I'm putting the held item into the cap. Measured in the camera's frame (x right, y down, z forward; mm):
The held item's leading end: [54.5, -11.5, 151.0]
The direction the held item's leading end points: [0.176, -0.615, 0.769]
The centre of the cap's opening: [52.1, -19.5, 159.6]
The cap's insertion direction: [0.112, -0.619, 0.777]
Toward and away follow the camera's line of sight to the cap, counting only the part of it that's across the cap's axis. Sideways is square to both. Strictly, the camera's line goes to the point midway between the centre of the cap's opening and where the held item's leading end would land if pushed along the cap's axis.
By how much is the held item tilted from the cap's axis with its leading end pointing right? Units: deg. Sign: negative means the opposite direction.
+3
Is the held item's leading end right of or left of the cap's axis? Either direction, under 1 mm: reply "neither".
right
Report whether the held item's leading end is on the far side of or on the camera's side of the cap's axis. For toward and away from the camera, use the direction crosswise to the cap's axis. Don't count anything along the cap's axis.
far side
